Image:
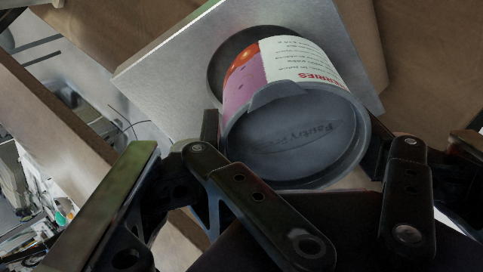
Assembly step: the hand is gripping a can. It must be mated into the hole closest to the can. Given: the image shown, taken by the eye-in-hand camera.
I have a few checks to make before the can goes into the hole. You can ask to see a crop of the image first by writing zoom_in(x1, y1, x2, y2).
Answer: zoom_in(140, 0, 390, 250)
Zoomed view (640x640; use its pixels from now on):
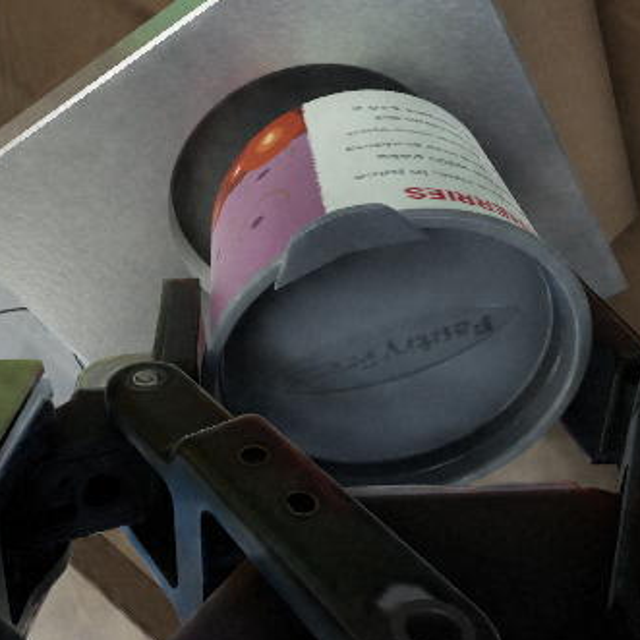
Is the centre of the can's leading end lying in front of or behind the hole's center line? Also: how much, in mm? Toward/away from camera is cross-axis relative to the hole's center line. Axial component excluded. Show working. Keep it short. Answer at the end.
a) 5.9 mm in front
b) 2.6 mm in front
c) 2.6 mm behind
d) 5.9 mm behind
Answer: Leading end at [351, 222], hole at [314, 209]
Gap along the axis ≈ 5.0 mm
Pushed straight in, it lands at [348, 211]
Its miss has a component of 10.1 px away from the viewer
Scale that way ≈ 3.93 px/mm
Offset = 10.1 / 3.93 = 2.6 mm
Answer: c
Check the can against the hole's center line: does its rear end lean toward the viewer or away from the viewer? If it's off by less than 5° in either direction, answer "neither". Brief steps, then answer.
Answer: If it were straight, the can would be seen about 31° from end-on
It's seen about 33° from end-on
Its rear end leans 33 - 31 = 2° away from the viewer, so its leading end points toward the viewer
Answer: neither
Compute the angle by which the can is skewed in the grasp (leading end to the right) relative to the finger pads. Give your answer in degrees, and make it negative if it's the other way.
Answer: 0
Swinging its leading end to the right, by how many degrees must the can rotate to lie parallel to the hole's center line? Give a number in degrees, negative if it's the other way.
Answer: 1
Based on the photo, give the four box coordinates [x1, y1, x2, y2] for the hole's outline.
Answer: [168, 64, 459, 325]
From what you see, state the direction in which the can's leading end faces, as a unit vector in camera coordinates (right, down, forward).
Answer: [-0.06, -0.65, 0.76]
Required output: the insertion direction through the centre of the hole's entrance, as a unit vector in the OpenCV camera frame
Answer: [-0.04, -0.61, 0.79]
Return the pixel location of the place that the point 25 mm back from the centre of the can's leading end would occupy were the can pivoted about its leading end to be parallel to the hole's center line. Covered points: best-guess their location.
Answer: [367, 285]
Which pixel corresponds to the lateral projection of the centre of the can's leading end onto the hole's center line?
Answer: [316, 220]
